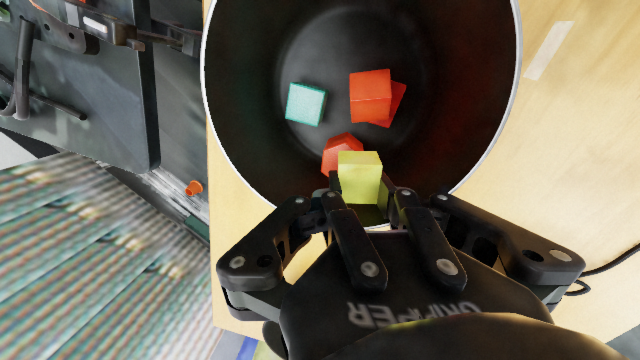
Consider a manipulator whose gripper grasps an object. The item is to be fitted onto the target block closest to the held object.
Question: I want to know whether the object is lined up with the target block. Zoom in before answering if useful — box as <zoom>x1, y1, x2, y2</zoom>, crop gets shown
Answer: <zoom>280, 90, 400, 210</zoom>
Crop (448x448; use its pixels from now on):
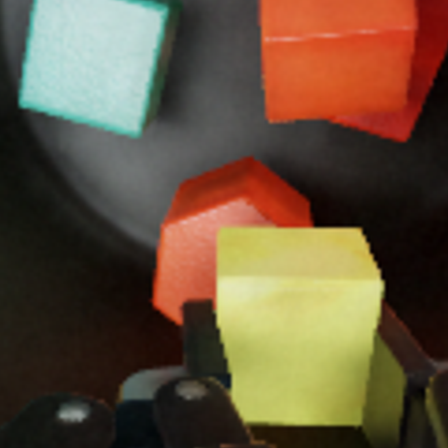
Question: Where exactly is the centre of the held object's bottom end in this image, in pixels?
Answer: [284, 294]
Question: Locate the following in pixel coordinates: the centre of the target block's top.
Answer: [230, 278]
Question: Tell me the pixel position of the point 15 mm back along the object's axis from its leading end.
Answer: [289, 325]
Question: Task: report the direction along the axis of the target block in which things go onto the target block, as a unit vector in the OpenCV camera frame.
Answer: [0.15, -0.44, 0.88]
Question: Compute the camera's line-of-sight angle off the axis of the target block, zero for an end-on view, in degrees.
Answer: 22.4 deg
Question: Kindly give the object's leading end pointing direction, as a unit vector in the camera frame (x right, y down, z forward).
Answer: [0.08, -0.49, 0.87]
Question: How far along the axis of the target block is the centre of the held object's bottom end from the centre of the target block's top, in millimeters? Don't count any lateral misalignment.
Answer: 12.9 mm
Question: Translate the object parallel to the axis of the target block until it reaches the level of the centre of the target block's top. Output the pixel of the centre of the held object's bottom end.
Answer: [284, 272]
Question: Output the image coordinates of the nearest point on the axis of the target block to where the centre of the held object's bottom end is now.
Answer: [227, 300]
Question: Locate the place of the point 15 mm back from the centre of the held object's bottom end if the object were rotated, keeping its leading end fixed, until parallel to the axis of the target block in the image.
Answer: [284, 322]
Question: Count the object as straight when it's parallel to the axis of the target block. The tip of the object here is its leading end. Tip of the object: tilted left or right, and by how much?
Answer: Left by 4.1°
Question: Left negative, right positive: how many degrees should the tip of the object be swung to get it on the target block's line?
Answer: 4.1°
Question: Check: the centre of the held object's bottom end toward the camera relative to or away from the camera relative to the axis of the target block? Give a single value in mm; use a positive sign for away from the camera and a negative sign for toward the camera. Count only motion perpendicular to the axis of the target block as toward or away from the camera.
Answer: -2.5
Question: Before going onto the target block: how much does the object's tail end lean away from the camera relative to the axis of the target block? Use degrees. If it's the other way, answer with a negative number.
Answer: 2.4
